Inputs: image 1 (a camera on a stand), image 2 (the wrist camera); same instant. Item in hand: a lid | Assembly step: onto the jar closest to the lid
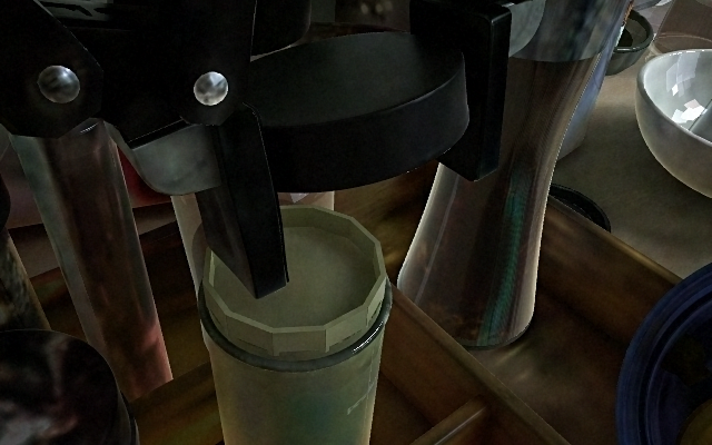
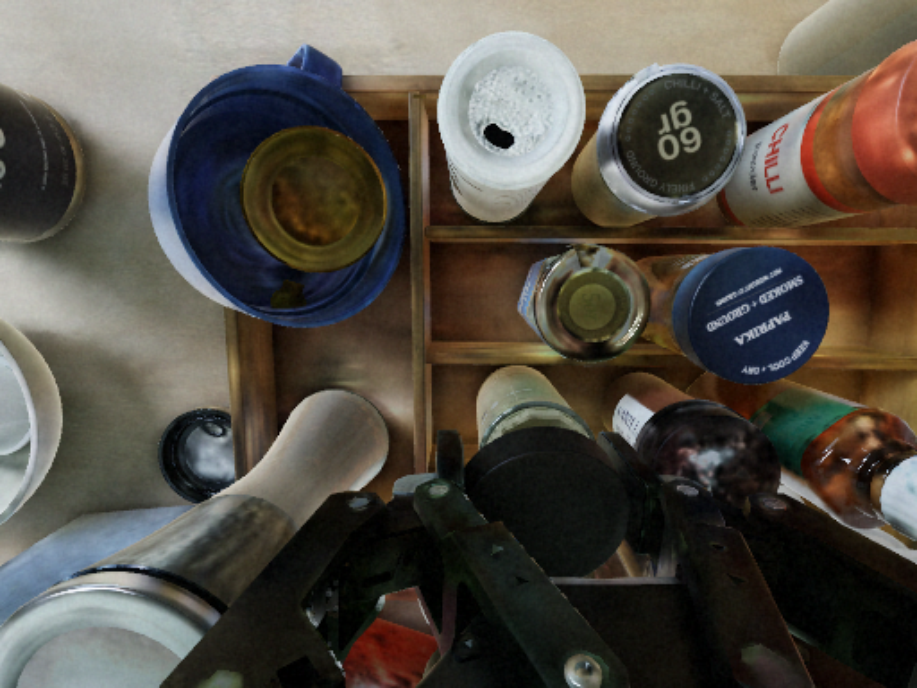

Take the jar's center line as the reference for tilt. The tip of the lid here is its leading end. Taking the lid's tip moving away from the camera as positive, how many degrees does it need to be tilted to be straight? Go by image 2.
15°
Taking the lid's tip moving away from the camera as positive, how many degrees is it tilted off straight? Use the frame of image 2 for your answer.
-15°
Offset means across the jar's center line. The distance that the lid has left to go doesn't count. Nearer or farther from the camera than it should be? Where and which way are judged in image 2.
nearer
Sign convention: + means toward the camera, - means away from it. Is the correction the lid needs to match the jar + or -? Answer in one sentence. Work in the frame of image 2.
The correction is -.
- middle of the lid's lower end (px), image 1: [342, 129]
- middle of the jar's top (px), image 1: [295, 261]
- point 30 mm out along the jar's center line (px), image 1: [294, 158]
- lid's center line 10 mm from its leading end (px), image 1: [333, 81]
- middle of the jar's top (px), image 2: [541, 469]
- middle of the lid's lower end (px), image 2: [536, 496]
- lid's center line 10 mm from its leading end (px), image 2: [543, 520]
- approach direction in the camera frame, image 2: [0.02, -0.13, 0.99]
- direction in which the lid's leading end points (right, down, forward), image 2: [-0.06, -0.37, 0.93]
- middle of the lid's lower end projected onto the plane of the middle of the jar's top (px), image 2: [522, 453]
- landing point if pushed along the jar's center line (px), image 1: [336, 264]
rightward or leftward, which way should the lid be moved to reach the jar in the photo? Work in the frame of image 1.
leftward
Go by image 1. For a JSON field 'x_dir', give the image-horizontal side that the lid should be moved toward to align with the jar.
left
